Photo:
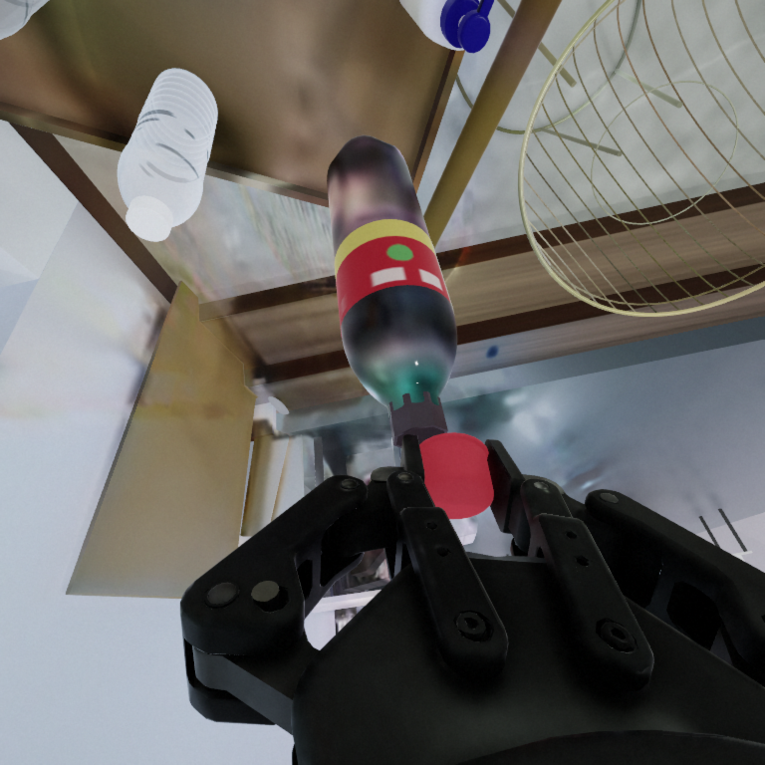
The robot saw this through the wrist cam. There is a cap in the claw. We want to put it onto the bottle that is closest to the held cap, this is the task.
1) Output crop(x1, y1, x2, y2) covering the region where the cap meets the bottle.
crop(370, 390, 530, 550)
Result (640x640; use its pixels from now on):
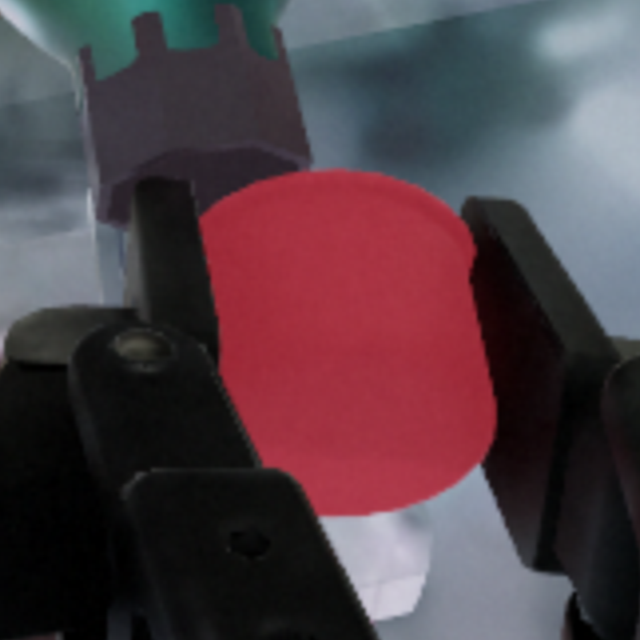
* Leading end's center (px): (323, 272)
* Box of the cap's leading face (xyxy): [172, 166, 477, 365]
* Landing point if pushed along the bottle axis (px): (298, 172)

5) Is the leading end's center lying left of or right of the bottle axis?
Right

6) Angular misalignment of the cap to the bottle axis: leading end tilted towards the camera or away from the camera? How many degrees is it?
Away, 20.3°

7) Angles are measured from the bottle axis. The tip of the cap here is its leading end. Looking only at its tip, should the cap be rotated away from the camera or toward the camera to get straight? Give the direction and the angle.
Toward the camera, 20.3°

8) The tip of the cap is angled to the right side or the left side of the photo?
It is angled to the right side.

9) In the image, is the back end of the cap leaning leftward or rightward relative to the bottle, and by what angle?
Leftward, 6.6°
